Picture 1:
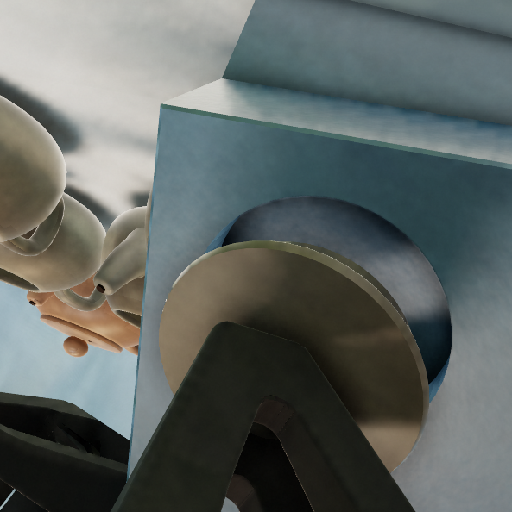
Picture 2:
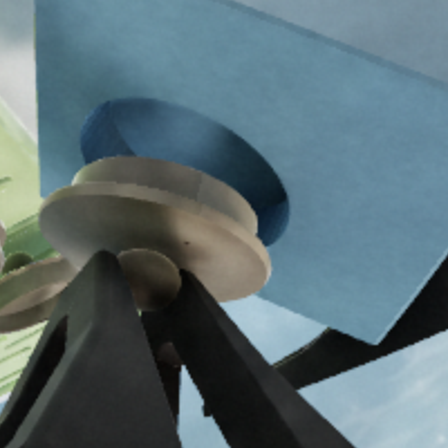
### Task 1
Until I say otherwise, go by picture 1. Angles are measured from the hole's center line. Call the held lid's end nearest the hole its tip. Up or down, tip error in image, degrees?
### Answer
Up 11°
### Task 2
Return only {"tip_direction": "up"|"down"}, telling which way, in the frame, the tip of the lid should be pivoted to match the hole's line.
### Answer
{"tip_direction": "down"}
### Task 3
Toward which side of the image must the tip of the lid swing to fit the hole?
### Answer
Left
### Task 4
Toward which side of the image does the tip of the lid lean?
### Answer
Right
